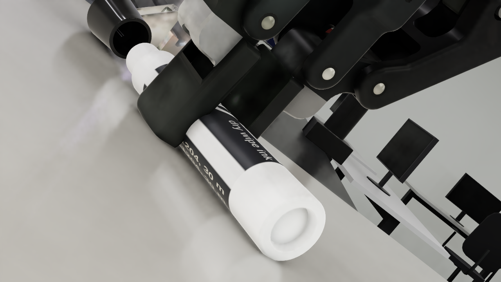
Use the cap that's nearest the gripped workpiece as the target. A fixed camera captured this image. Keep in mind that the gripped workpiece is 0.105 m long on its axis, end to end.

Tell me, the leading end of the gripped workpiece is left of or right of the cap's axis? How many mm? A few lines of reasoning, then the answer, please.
Leading end at (142, 59), cap at (130, 39)
Gap along the axis ≈ 14.5 mm
Pushed straight in, it lands at (129, 43)
Its miss has a component of 2.3 px left
Scale that way ≈ 2.75 px/mm
Offset = 2.3 / 2.75 = 0.8 mm
Final answer: Left, 0.8 mm
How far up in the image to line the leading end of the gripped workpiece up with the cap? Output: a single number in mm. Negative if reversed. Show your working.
Leading end at (142, 59), cap at (130, 39)
Gap along the axis ≈ 14.5 mm
Pushed straight in, it lands at (129, 43)
Its miss has a component of 3.6 px down in the image
Scale that way ≈ 2.6 px/mm
Offset = 3.6 / 2.6 = 1.4 mm
Final answer: 1.4
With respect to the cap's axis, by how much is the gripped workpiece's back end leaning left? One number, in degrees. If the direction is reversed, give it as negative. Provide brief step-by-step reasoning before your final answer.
Leading end at (142, 59)
50 mm back along its center line: (201, 126)
If it were straight, that would be at (200, 126)
The difference has a component of 1.2 px right
At about 3.23 px/mm, that's 1.2 / 3.23 = 0.4 mm
Its back end leans asin(0.4 / 50) = 0° that way
Final answer: 0
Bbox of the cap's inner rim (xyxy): [112, 21, 148, 56]
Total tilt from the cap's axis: 0 degrees
